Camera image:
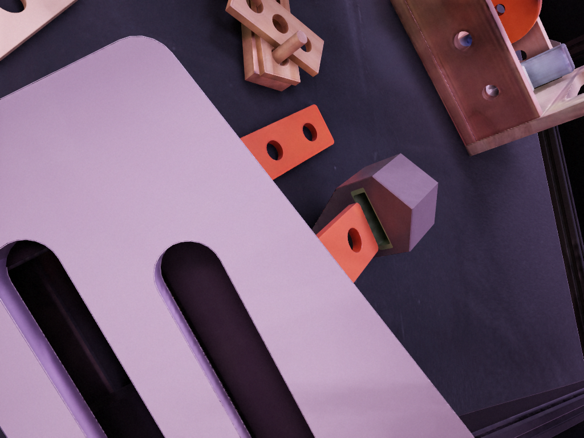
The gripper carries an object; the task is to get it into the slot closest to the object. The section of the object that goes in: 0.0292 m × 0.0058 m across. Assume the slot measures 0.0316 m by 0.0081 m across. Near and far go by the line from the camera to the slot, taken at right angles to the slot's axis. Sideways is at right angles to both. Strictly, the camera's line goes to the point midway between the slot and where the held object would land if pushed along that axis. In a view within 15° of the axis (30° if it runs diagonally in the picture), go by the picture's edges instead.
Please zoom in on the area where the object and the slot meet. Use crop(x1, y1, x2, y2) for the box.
crop(300, 160, 410, 270)
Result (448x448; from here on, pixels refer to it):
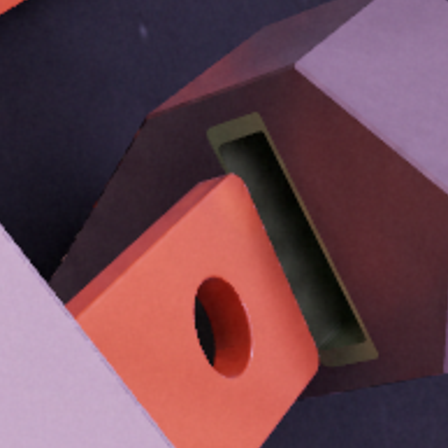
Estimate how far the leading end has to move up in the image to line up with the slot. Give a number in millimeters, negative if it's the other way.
0.0
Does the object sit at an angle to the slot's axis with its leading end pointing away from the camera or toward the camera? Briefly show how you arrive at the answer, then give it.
Leading end at x=263, y=269
30 mm back along its center line: x=166, y=376
If it were straight, that would be at x=139, y=385
The difference has a component of 24.3 px toward the camera
At about 5.72 px/mm, that's 24.3 / 5.72 = 4.2 mm
Its back end leans asin(4.2 / 30) = 8° that way, so its leading end points away from the camera
Final answer: Away
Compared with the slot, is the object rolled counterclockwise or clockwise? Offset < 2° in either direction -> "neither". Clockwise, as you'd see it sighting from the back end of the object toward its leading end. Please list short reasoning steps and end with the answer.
Across its leading end, its midline runs from x=221, y=174 to x=305, y=363
Matched to the slot, that would run from x=216, y=175 to x=309, y=362
So it's rolled about 3° clockwise
Final answer: Clockwise
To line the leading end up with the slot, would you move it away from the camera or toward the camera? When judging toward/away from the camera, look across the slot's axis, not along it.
Toward
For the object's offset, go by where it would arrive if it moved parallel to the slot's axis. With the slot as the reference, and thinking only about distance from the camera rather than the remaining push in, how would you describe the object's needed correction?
Closer to the camera
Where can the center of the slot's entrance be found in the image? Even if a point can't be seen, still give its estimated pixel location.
x=291, y=243
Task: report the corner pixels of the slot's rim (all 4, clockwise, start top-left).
x=216, y=145, x=262, y=130, x=367, y=341, x=319, y=351
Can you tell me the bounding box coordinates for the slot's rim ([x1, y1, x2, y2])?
[216, 130, 367, 351]
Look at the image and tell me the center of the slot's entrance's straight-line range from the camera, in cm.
24.4 cm
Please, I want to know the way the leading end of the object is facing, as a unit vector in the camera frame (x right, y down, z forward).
[0.51, -0.40, 0.76]
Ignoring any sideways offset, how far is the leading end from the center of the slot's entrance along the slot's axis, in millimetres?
5.3 mm
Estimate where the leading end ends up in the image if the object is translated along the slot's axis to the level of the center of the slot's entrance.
x=283, y=251
